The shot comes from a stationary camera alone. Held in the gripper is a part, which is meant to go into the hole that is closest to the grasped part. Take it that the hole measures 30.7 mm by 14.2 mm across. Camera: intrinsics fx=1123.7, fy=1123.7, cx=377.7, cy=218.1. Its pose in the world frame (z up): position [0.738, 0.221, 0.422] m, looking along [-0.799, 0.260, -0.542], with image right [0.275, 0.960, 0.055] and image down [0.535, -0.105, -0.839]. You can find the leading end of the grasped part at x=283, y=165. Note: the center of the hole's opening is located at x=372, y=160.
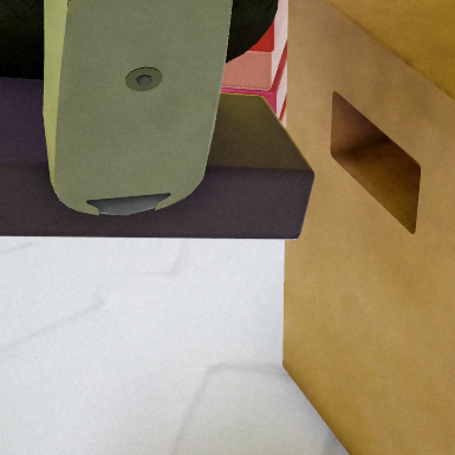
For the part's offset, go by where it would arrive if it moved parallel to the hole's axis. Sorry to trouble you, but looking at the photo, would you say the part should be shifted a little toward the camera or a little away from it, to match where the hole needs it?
away
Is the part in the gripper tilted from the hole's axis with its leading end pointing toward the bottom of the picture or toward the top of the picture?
Down
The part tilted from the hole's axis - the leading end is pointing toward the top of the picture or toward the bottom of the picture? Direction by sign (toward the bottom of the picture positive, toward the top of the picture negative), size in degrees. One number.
15
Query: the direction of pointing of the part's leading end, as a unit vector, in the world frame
[-0.09, 0.98, -0.20]
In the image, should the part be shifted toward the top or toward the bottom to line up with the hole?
Toward the bottom
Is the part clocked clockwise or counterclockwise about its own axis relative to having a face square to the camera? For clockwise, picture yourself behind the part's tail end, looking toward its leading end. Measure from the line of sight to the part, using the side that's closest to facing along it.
Clockwise
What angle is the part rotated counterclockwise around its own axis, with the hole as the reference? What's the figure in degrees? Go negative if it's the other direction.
0
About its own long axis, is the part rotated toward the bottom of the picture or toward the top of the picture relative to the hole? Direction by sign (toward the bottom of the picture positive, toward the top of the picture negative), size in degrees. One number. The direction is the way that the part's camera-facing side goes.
0
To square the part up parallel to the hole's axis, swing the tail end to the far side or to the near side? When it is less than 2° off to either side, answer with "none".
none
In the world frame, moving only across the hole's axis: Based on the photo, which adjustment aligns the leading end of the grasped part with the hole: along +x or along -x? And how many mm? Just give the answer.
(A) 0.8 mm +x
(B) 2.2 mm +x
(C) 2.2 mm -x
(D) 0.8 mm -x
D
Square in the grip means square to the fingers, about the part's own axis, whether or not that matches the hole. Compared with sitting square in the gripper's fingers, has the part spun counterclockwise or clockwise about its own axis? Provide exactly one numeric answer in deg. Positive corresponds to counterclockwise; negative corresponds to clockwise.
2
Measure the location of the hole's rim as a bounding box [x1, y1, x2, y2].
[330, 88, 421, 237]
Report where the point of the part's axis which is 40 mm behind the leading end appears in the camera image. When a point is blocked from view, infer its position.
x=37, y=154
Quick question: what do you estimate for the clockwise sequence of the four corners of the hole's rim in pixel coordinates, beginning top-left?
x=332, y=88, x=421, y=165, x=414, y=237, x=330, y=155
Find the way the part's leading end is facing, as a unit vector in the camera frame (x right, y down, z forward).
[0.90, 0.02, 0.43]
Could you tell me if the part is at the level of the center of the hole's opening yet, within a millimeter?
No
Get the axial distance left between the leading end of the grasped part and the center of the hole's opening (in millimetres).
18.0 mm
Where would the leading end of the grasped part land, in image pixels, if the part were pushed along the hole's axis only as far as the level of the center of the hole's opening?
x=375, y=143
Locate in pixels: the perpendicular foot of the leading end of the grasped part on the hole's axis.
x=280, y=182
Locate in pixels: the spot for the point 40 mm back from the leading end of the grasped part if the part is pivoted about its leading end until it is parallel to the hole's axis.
x=46, y=221
